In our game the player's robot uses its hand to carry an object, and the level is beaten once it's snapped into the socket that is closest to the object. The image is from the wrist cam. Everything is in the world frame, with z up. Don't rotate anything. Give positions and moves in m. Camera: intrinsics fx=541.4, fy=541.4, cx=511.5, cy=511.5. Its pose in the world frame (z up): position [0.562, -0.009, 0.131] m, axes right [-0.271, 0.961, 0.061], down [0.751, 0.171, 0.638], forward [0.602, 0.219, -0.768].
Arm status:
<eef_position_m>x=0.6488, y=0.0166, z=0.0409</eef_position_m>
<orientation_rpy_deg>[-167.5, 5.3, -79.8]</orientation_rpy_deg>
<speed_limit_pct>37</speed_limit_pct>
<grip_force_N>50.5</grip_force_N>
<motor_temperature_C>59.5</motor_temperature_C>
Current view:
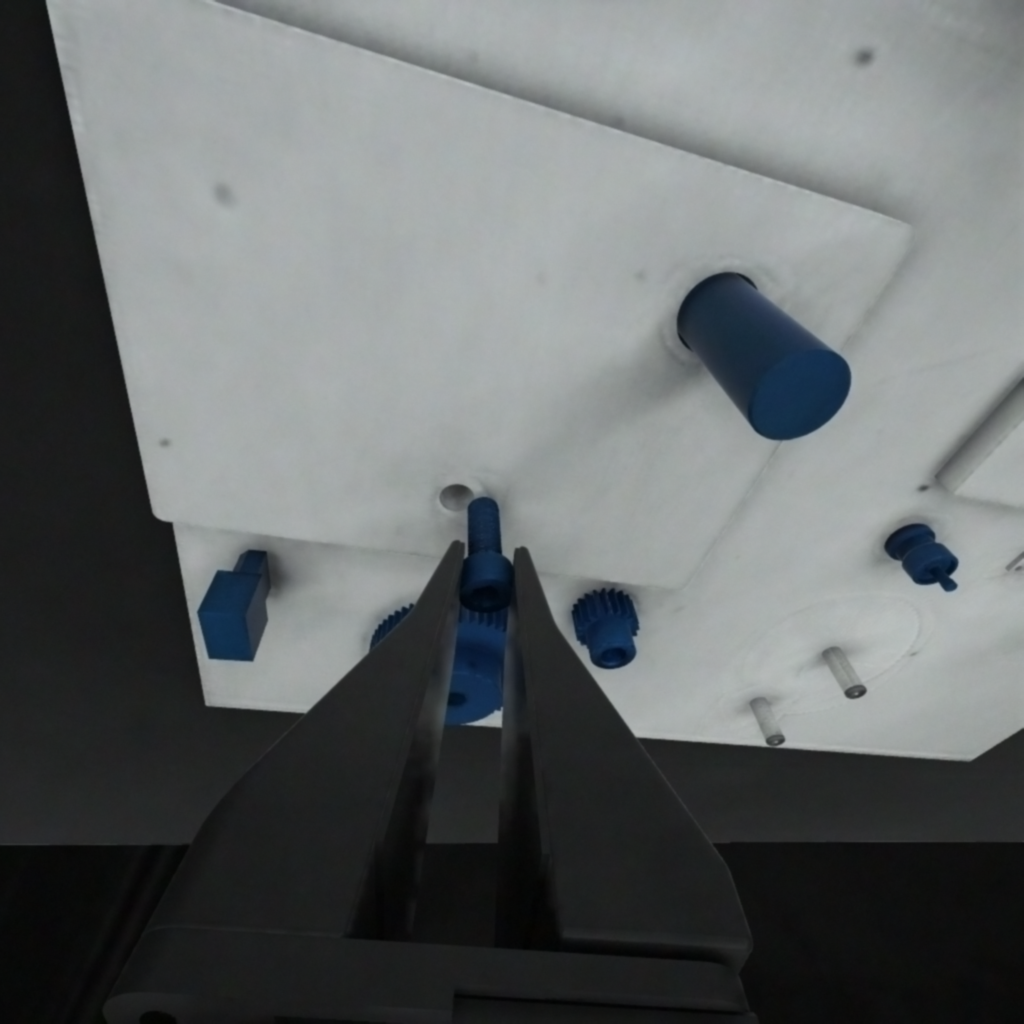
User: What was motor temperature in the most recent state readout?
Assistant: 59.5 C
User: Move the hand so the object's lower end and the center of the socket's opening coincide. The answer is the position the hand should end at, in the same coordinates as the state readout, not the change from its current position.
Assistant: x=0.6490, y=0.0097, z=0.0385
